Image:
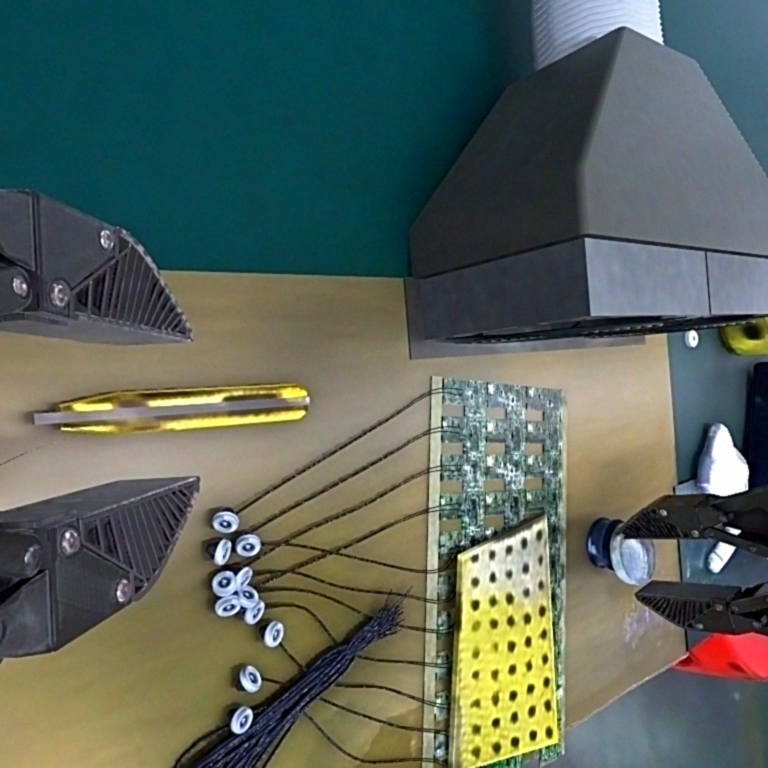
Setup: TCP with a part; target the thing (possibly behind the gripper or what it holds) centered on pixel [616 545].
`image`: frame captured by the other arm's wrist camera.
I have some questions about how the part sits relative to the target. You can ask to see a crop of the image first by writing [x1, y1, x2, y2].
[570, 490, 690, 610]
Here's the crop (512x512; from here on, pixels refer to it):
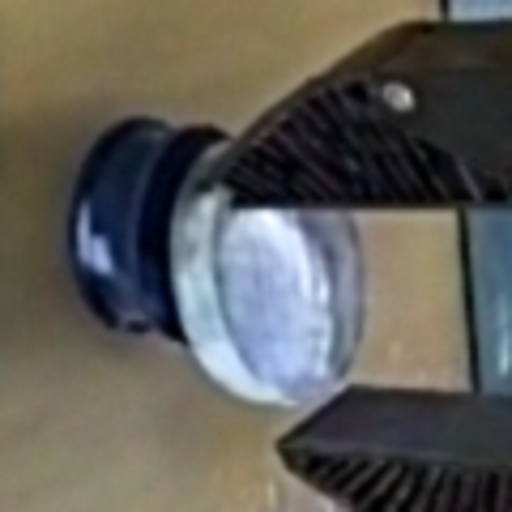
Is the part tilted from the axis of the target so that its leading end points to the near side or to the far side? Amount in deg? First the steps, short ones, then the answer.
If it were straight, the part would be seen about 59° from end-on
It's seen about 56° from end-on
Its tail end leans 59 - 56 = 3° to the near side, so its leading end points to the far side
So: Far side, 3°
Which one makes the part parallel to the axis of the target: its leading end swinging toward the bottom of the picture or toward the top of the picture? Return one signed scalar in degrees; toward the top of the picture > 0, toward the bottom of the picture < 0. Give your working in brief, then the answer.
Leading end at [249, 269]
10 mm back along its center line: [298, 269]
If it were straight, that would be at [300, 278]
The difference has a component of 8.5 px toward the top of the picture
At about 5.67 px/mm, that's 8.5 / 5.67 = 1.5 mm
Its tail end leans asin(1.5 / 10) = 9° that way, so its leading end points toward the bottom of the picture
So: +9
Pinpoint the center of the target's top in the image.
[200, 235]
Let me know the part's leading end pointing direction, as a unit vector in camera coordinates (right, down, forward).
[-0.58, 0.20, 0.79]
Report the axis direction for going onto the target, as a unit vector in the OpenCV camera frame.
[-0.61, 0.04, 0.79]
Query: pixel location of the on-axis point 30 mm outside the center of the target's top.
[353, 262]
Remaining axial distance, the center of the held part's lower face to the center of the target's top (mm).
9.1 mm
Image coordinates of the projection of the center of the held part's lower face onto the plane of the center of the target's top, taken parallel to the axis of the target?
[204, 260]
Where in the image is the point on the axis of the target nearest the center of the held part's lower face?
[245, 243]
